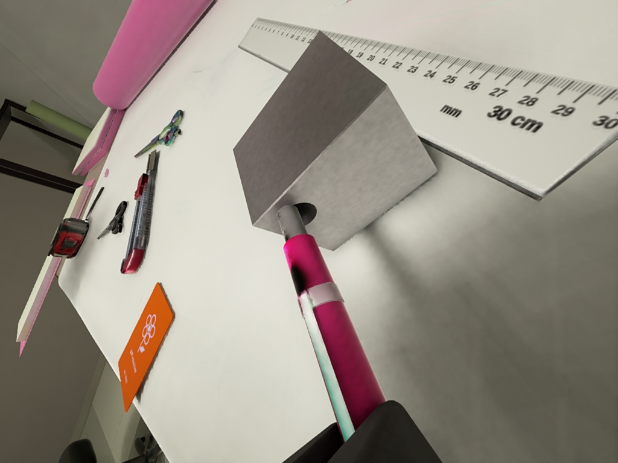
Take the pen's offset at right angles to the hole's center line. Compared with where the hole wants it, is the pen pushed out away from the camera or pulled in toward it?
Pulled in

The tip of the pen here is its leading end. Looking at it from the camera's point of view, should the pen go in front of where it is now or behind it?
behind

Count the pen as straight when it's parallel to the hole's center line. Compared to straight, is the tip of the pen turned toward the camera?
No

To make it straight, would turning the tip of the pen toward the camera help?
Yes

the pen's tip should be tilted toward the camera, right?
yes

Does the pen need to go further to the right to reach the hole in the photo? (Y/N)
Y

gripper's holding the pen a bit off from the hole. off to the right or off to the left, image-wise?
to the left
